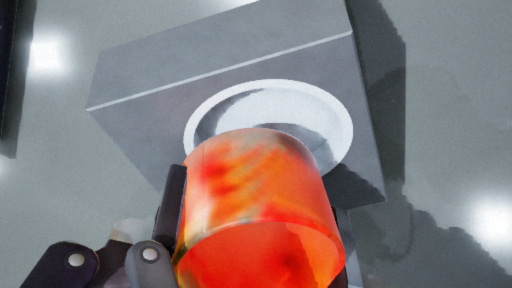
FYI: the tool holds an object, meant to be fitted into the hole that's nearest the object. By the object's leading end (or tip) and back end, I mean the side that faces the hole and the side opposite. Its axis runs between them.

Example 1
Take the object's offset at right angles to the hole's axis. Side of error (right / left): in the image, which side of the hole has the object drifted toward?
Left
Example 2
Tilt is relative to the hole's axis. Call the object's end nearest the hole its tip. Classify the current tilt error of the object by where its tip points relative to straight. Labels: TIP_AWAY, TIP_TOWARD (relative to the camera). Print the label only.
TIP_AWAY
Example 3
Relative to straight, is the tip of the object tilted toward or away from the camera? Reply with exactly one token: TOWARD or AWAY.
AWAY
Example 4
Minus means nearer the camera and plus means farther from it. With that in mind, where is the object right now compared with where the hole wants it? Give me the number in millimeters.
+12.5 mm
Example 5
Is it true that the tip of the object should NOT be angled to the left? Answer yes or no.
yes
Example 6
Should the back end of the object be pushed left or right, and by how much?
Left, 3°
